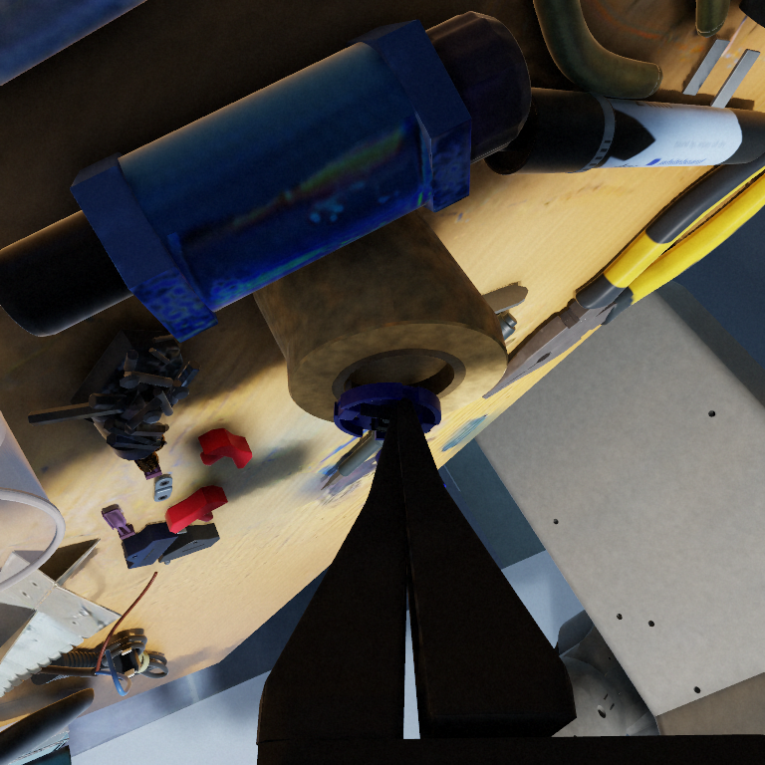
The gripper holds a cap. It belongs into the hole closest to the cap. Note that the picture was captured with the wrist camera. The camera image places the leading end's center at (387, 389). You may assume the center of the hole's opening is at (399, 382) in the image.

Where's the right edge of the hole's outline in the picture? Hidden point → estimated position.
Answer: (454, 374)
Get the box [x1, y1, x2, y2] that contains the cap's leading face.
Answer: [345, 379, 427, 399]
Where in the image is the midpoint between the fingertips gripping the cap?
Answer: (402, 416)
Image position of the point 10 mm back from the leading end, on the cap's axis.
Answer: (387, 425)
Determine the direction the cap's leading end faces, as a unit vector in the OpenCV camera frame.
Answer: [-0.01, -0.89, 0.46]
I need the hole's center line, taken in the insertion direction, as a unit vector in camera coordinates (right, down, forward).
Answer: [-0.12, -0.88, 0.45]
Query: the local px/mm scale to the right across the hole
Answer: 3.8
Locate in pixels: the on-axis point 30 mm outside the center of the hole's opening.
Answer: (415, 492)
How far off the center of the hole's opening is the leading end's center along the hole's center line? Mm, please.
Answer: 2.9 mm
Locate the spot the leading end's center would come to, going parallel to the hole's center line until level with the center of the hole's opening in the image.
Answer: (385, 379)
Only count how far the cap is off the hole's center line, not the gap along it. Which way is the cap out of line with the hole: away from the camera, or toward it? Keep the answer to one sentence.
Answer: It is out of line toward the camera.
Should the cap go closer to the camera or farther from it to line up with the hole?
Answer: Farther
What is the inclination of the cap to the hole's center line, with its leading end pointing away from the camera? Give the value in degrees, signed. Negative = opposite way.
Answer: 1
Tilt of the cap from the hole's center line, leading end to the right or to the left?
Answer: right
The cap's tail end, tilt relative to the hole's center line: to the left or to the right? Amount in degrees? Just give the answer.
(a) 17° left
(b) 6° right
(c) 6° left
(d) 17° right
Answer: c
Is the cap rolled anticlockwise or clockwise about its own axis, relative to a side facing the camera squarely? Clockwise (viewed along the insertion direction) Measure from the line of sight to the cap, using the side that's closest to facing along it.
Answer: clockwise
